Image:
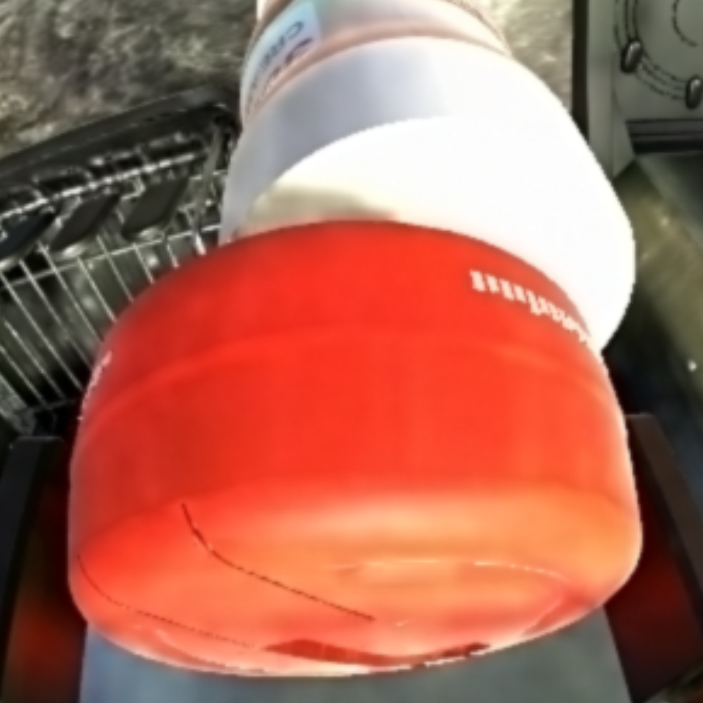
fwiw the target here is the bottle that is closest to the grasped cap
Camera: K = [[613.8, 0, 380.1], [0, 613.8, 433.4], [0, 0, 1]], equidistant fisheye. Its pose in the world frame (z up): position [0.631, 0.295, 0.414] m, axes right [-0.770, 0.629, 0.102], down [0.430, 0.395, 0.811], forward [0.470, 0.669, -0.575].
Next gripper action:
Tilt the grasped cap's rear end 5.0° towards the camera, pivoting on its leading end. Move the grasped cap 14.9 mm right and 5.5 mm towards the camera. Then guide it straight on.
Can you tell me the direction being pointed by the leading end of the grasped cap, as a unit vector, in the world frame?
[-0.06, -0.06, -1.00]
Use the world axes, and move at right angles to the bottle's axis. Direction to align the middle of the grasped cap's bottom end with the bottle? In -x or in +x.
-x
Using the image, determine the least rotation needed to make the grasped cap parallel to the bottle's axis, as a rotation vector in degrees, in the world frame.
[4, -3, 0]
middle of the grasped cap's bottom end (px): (342, 418)
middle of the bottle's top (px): (428, 321)
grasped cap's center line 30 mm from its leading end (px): (359, 618)
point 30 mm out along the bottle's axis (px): (464, 492)
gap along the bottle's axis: 11.8 mm
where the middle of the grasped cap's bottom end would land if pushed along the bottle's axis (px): (337, 359)
